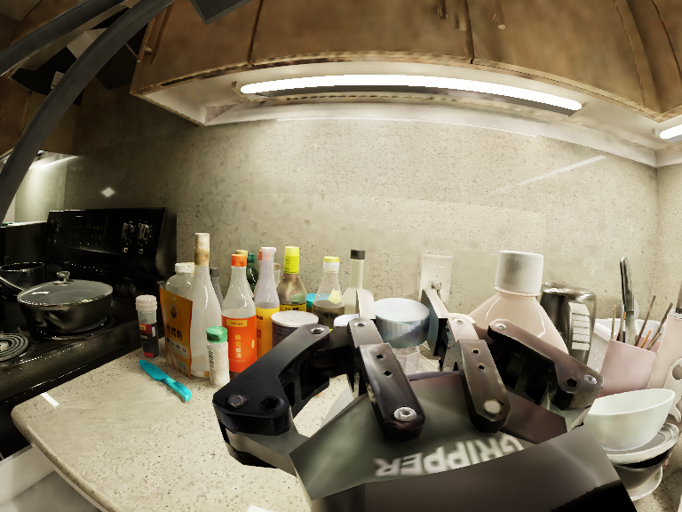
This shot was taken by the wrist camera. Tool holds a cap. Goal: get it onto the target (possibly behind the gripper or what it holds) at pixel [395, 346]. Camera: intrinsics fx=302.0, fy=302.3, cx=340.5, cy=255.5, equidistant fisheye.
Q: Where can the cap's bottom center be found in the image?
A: [397, 333]

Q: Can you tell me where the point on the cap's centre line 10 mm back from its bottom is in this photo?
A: [399, 316]

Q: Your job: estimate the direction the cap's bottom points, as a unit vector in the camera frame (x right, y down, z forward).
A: [-0.02, 0.97, 0.24]

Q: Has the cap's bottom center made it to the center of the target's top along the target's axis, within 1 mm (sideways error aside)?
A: no

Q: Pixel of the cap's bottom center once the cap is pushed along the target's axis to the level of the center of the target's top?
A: [395, 345]

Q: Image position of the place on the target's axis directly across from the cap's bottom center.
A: [397, 334]

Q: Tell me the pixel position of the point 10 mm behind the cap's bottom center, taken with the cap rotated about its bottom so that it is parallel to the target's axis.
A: [399, 315]

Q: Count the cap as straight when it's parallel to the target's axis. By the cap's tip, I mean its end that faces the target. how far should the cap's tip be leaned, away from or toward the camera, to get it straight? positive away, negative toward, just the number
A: -9°

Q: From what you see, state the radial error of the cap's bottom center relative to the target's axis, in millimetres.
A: 2.3 mm
